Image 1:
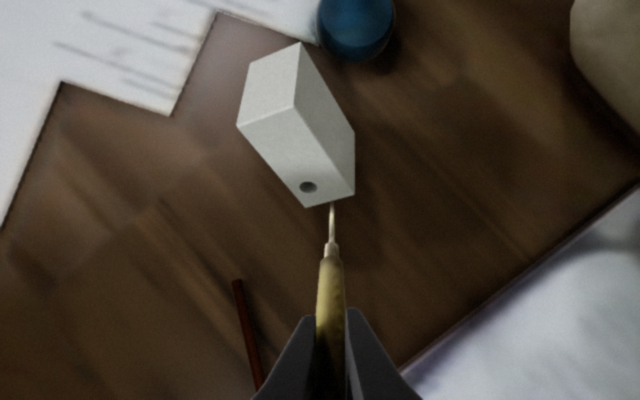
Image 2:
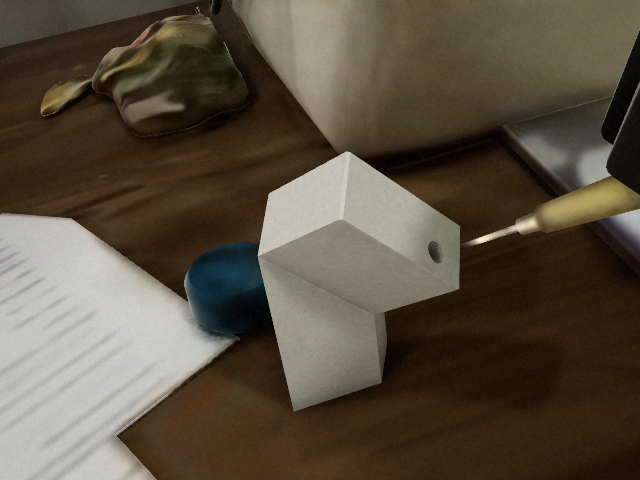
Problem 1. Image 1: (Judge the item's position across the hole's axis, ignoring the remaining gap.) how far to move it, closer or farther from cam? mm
closer, 5 mm
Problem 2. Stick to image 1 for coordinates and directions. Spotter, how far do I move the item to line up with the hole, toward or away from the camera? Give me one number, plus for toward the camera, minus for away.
+5 mm
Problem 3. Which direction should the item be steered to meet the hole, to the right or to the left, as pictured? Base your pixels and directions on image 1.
It should be steered to the left.
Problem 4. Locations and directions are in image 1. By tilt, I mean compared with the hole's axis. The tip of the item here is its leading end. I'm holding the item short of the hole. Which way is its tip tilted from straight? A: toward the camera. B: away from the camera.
A
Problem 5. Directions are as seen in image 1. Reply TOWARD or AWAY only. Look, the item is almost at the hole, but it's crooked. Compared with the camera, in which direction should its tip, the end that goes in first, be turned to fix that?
AWAY
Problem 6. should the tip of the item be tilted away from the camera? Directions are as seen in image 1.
yes
